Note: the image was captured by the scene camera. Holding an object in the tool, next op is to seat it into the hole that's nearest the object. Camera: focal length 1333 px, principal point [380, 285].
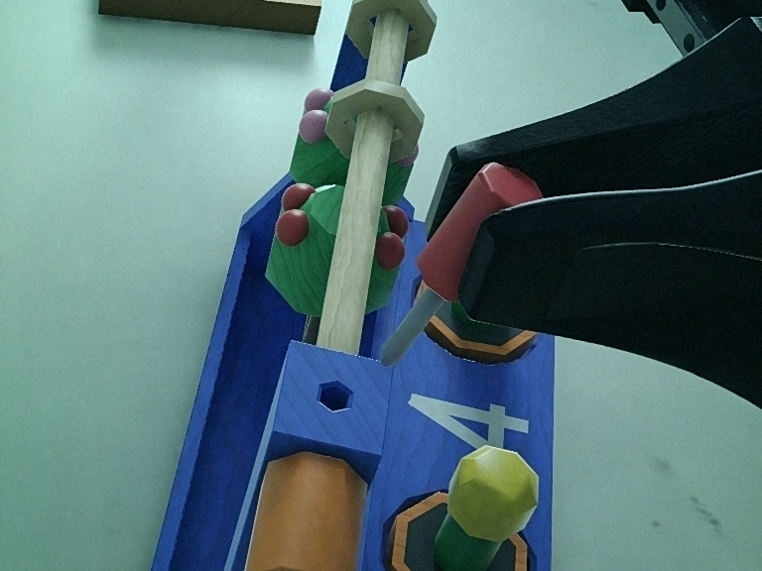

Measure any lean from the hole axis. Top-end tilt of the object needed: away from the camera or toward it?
The top end needs tilting 9.4° toward the camera.

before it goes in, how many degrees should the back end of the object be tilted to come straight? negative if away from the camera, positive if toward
+9.4°

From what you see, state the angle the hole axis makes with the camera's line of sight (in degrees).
39.3

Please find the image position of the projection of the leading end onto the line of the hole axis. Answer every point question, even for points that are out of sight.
[349, 355]

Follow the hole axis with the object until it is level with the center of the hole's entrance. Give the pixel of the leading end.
[369, 403]

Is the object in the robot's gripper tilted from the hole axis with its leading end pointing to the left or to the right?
Left

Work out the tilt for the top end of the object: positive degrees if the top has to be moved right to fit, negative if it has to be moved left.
-12.6°

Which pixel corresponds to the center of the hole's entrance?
[335, 396]

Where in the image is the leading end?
[384, 363]

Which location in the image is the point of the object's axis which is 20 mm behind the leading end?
[435, 294]

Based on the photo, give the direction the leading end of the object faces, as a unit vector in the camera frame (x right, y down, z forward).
[-0.47, 0.67, 0.58]
